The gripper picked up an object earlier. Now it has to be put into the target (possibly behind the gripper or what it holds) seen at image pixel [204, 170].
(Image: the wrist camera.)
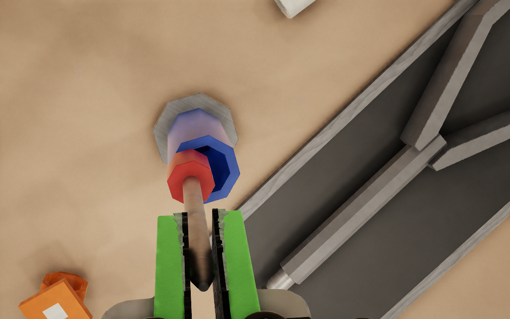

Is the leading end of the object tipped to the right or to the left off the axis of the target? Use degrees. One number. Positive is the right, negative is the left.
0
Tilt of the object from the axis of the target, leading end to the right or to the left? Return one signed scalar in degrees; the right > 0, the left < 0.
0
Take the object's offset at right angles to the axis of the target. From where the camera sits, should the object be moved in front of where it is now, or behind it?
behind
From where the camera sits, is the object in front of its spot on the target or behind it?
in front
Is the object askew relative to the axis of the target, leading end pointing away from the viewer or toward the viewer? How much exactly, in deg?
0°
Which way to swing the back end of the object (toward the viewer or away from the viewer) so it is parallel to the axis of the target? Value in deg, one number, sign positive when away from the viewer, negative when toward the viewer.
0
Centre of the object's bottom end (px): (189, 169)
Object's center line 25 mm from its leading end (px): (191, 186)
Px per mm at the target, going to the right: 2.3
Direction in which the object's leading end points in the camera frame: [-0.14, -0.25, 0.96]
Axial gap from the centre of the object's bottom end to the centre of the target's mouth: 1.0 mm
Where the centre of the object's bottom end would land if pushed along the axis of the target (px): (189, 169)
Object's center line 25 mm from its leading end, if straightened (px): (191, 186)
